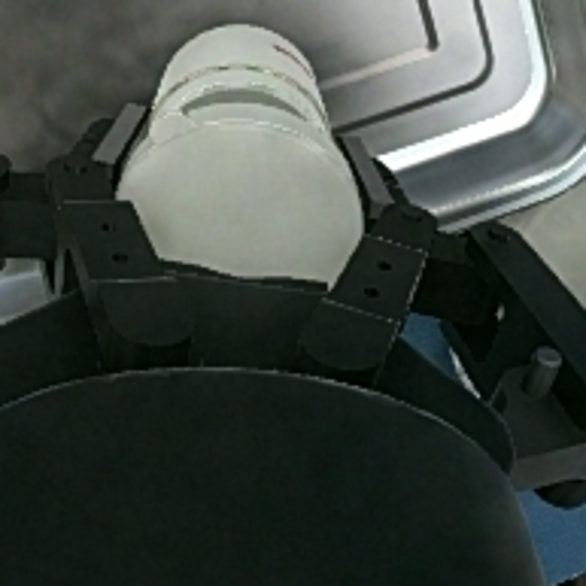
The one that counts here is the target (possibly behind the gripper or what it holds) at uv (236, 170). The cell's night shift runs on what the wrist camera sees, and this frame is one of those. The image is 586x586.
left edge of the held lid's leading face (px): (116, 209)
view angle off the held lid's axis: 30°
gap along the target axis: 16.9 mm
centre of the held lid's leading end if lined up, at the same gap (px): (235, 206)
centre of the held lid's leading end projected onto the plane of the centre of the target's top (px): (237, 177)
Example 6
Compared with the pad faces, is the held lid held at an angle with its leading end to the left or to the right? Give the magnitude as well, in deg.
0°
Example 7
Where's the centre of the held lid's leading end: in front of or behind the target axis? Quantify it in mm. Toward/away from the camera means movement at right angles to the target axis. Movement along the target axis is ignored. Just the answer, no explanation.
2.0 mm behind
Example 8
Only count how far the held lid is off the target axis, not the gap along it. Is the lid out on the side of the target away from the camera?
Yes
